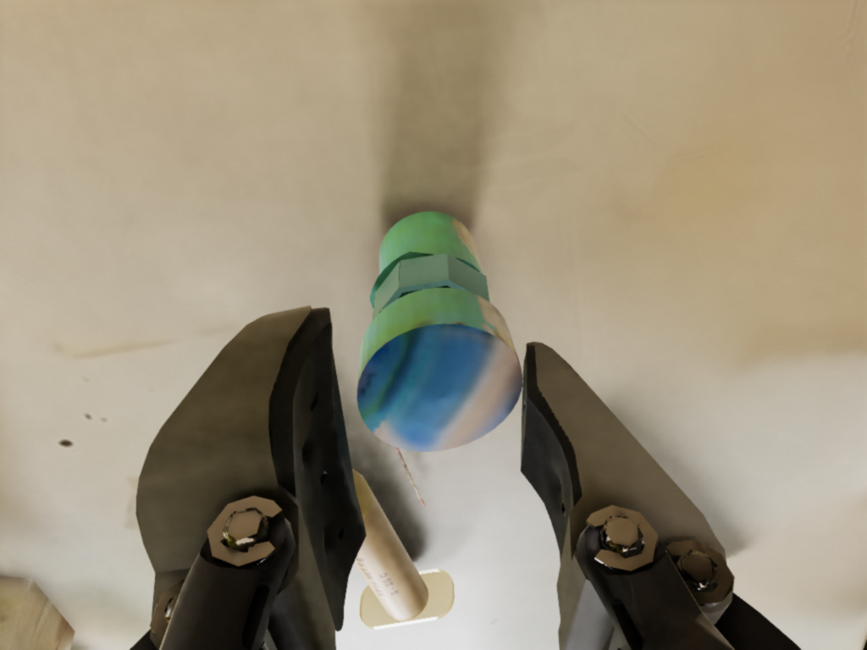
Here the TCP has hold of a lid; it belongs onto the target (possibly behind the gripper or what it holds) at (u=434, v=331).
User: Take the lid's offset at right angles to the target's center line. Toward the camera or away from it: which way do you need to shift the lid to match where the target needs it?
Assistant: Away
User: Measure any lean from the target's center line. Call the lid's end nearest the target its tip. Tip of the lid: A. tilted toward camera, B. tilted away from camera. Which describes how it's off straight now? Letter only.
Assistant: B
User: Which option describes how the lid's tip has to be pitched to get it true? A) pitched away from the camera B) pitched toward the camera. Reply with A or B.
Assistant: B
